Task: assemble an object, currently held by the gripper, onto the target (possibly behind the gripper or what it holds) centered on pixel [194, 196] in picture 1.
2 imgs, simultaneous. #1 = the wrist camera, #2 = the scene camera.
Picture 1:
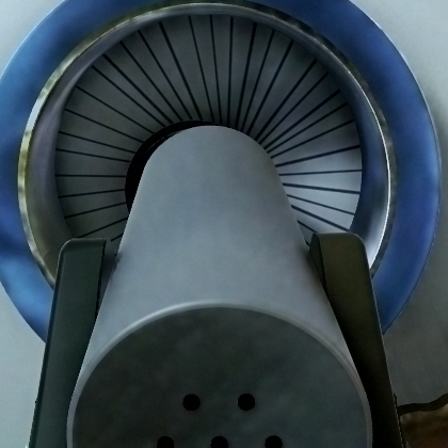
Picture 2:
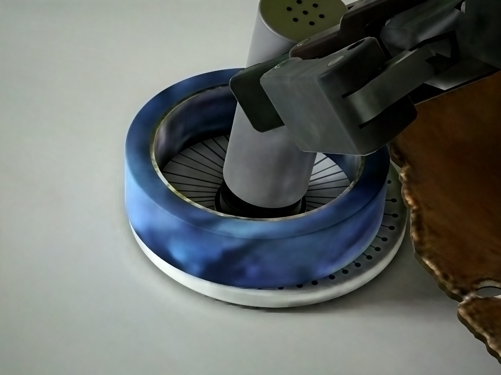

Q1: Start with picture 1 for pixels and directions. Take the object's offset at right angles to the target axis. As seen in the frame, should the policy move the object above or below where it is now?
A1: Below
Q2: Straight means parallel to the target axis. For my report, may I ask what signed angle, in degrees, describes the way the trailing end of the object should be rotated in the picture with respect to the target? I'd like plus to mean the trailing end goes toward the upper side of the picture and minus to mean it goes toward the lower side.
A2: +8°
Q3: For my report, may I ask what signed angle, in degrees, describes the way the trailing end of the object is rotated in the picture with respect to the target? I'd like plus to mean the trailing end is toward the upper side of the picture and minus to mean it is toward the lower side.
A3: -8°
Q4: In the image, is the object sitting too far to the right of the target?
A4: Yes
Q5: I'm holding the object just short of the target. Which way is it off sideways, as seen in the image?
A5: Right.
